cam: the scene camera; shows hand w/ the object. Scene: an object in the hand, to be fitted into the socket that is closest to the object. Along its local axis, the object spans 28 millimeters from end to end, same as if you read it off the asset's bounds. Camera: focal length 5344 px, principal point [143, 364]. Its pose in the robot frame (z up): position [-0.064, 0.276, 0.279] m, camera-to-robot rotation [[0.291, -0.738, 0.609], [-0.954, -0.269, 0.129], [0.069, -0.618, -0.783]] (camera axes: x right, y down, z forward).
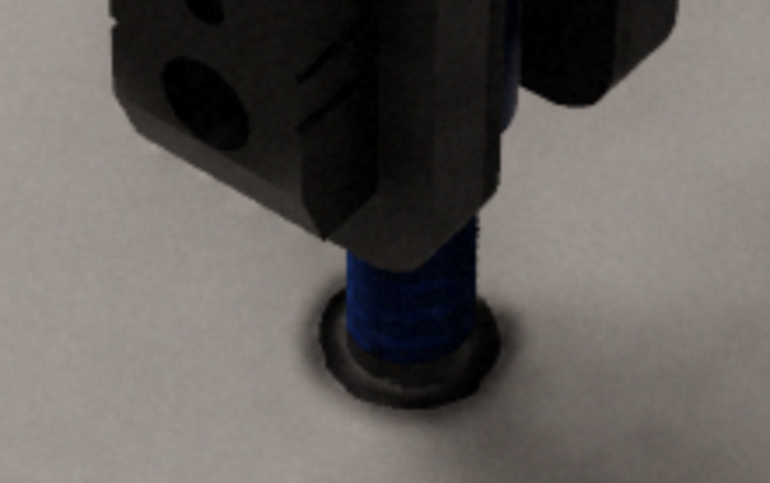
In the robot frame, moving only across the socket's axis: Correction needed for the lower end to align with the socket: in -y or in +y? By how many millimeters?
0.1 mm -y
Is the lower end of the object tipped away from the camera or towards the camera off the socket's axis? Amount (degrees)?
3° towards
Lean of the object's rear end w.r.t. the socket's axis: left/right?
Left
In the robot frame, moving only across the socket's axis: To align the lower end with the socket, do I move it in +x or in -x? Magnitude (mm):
0.5 mm -x
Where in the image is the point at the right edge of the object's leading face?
[475, 327]
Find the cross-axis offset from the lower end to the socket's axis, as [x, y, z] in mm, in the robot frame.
[-0.5, -0.1, 0.0]
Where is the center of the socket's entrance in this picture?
[408, 337]
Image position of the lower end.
[411, 321]
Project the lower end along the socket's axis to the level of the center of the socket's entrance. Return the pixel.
[409, 332]
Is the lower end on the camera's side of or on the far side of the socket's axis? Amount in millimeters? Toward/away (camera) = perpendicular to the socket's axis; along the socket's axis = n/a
0.5 mm to the far side
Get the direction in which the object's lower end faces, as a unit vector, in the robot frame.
[-0.03, -0.11, -0.99]
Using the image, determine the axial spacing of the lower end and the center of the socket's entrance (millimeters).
1.1
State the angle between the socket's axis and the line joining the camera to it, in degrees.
39
